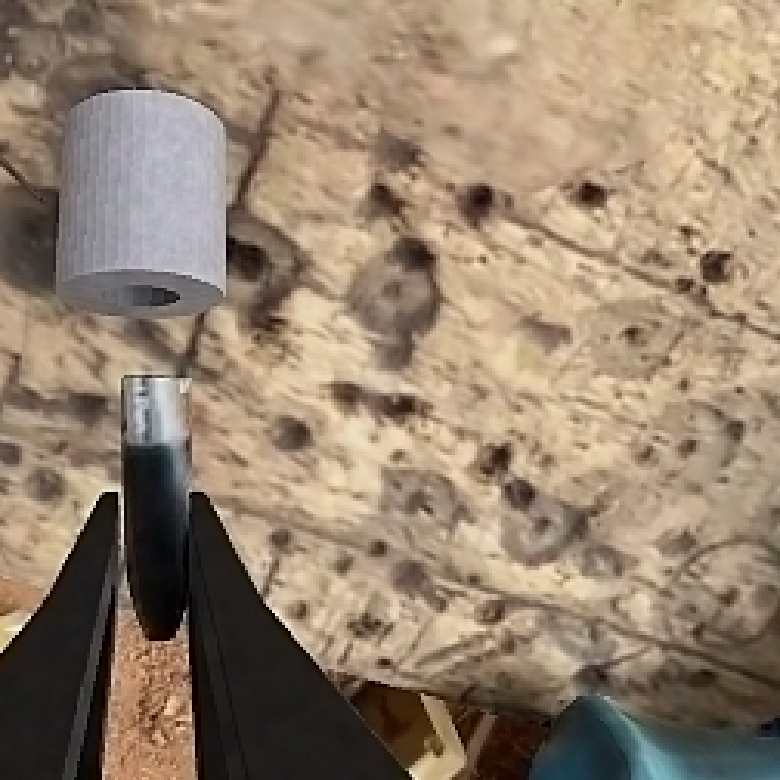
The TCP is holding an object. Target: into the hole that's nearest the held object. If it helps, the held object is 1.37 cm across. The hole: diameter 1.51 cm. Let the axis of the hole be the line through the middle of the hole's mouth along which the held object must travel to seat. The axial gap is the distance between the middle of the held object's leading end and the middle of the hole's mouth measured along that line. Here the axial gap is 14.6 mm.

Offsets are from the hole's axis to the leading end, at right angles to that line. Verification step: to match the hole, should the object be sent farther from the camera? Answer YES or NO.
NO

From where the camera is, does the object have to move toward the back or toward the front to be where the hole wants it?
front

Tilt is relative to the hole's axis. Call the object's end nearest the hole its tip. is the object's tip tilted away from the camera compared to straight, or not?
no

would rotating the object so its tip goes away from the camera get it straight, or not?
yes

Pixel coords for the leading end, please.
(156, 375)

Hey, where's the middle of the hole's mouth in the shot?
(141, 297)

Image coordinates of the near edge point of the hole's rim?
(140, 285)

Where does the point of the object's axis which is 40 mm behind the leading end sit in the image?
(156, 589)

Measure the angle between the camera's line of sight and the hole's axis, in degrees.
73°

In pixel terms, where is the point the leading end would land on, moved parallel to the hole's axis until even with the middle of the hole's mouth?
(158, 302)

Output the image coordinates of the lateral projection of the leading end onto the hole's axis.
(139, 372)

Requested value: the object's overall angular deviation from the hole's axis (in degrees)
12°
